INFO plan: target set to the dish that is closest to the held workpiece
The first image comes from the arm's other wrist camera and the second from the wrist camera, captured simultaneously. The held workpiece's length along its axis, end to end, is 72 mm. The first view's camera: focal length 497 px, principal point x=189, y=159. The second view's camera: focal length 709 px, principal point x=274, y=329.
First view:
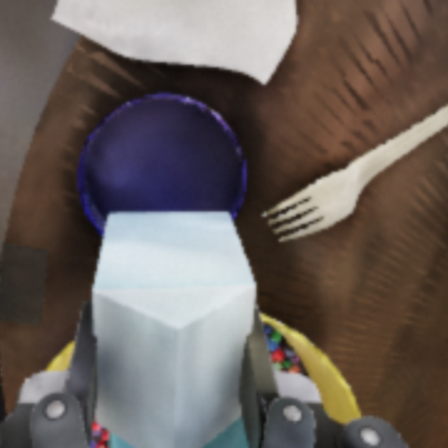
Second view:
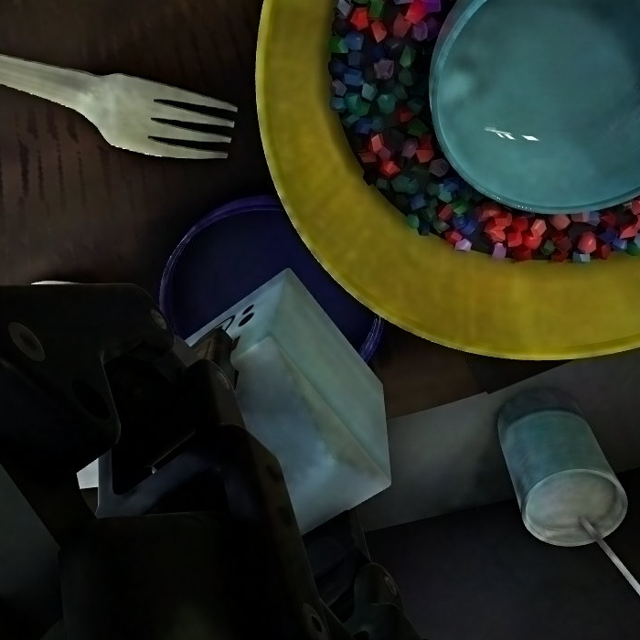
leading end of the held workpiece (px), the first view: x=167, y=267
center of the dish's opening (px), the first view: x=161, y=181
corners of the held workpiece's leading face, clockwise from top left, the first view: x=107, y=211, x=229, y=210, x=221, y=317, x=109, y=320
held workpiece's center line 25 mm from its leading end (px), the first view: x=171, y=303
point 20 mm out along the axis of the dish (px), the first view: x=159, y=192
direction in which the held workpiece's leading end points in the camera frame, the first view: [-0.10, -0.33, 0.94]
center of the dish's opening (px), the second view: x=270, y=312
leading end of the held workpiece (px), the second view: x=271, y=369
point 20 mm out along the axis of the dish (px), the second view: x=264, y=336
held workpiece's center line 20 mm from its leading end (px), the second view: x=264, y=398
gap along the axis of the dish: 68.7 mm
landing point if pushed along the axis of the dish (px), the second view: x=291, y=277
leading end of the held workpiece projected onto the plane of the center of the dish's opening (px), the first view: x=174, y=211

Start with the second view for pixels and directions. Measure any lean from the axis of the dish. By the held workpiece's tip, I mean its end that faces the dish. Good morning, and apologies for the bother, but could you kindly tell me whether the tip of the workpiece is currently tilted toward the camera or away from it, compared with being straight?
Away

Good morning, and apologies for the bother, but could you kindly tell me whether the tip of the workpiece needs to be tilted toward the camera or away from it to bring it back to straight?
Toward

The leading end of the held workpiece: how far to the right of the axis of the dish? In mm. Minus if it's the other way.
5.1

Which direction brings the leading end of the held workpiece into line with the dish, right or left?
left

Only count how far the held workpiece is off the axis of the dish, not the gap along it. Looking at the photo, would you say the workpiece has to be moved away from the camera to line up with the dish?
Yes

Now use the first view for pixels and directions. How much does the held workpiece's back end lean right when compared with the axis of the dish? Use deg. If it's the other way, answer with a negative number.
7

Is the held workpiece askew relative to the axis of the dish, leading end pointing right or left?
left

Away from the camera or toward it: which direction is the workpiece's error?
Away from the camera.

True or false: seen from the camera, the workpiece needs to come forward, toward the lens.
True
